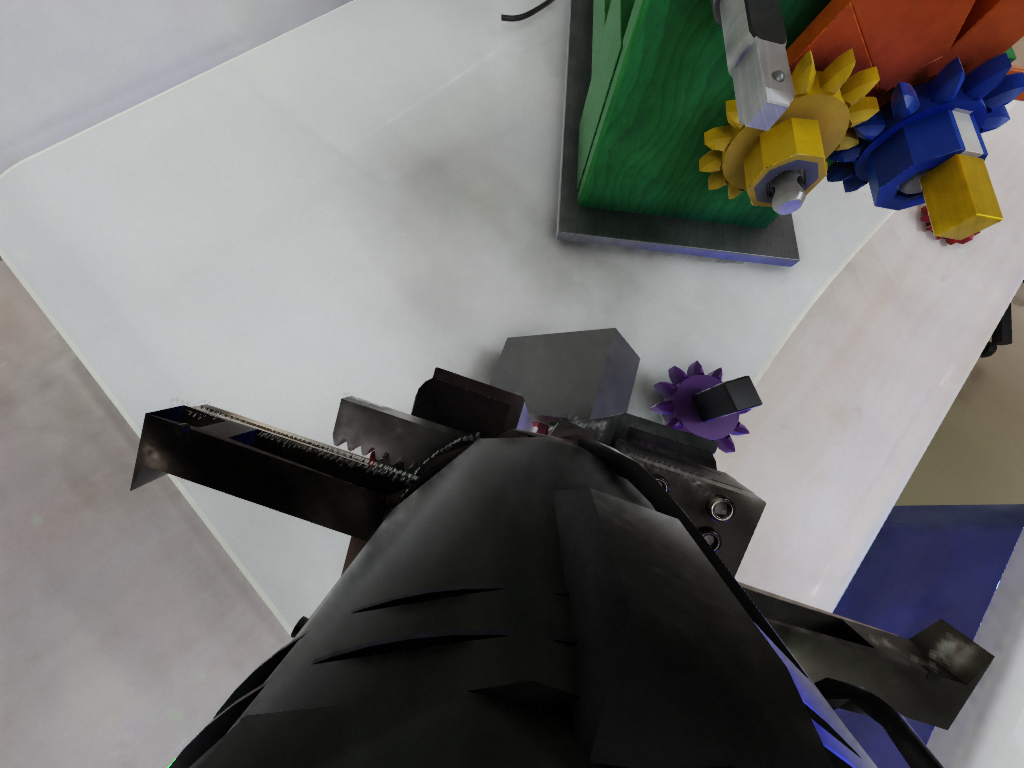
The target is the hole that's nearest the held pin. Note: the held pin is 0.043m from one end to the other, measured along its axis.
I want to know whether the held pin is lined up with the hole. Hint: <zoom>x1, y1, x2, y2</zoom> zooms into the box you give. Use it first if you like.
<zoom>490, 370, 600, 480</zoom>
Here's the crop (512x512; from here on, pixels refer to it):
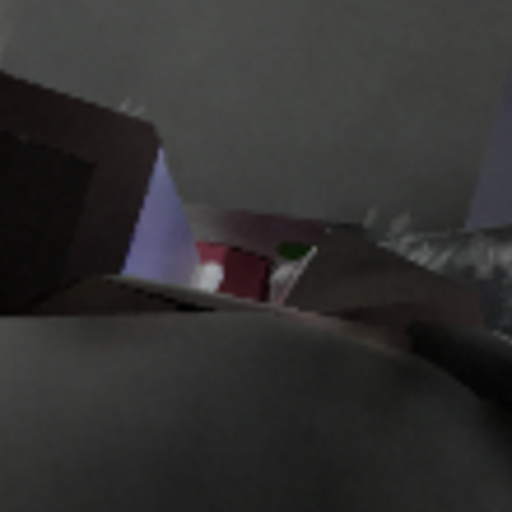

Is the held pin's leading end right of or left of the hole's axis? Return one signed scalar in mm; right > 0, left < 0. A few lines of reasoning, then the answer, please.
Leading end at [242, 257], hole at [340, 268]
Gap along the axis ≈ 1.7 mm
Pushed straight in, it lands at [247, 241]
Its miss has a component of 96.6 px left
Scale that way ≈ 10.26 px/mm
Offset = 96.6 / 10.26 = 9.4 mm
Final answer: -9.4

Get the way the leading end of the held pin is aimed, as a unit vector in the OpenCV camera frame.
[0.31, -0.92, 0.24]

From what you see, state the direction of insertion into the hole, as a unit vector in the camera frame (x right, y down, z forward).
[0.33, -0.90, 0.29]
